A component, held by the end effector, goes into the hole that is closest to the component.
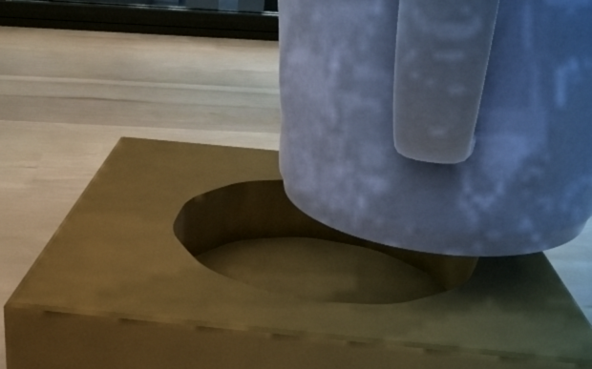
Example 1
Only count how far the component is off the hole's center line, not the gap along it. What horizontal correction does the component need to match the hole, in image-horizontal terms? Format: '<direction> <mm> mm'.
left 23.1 mm
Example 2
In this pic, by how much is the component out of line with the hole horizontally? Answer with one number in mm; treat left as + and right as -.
-23.1 mm
